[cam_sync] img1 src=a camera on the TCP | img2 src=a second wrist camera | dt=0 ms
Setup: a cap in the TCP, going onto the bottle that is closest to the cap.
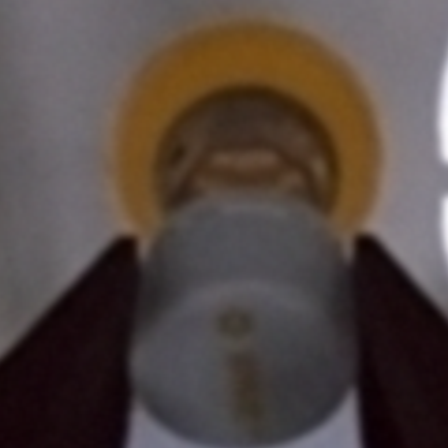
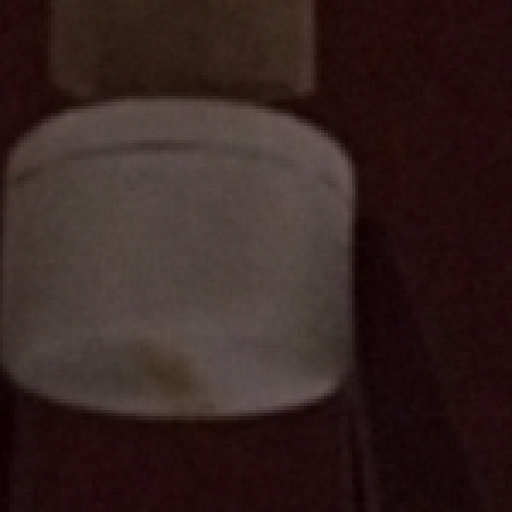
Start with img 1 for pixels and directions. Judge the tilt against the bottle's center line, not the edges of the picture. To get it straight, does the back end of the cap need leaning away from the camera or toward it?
Toward the camera
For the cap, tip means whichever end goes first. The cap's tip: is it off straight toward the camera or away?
Toward, by 22°.
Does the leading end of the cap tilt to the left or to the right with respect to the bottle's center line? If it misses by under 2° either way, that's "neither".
neither
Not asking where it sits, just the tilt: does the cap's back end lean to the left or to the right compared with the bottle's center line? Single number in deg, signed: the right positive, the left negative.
-1
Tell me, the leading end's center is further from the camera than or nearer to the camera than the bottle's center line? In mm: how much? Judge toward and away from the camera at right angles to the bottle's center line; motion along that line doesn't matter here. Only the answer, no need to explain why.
further, 5.7 mm
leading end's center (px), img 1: x=246, y=270
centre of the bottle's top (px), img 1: x=246, y=215
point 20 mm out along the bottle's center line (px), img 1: x=246, y=260
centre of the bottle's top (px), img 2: x=184, y=90
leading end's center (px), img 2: x=179, y=178
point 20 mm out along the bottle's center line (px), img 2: x=182, y=296
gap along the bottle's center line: 8.8 mm
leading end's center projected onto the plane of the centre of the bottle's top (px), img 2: x=180, y=83
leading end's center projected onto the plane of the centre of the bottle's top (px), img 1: x=246, y=250
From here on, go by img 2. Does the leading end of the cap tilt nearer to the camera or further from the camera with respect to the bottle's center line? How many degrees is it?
further, 22°
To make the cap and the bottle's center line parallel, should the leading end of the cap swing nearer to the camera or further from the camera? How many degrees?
nearer, 22°
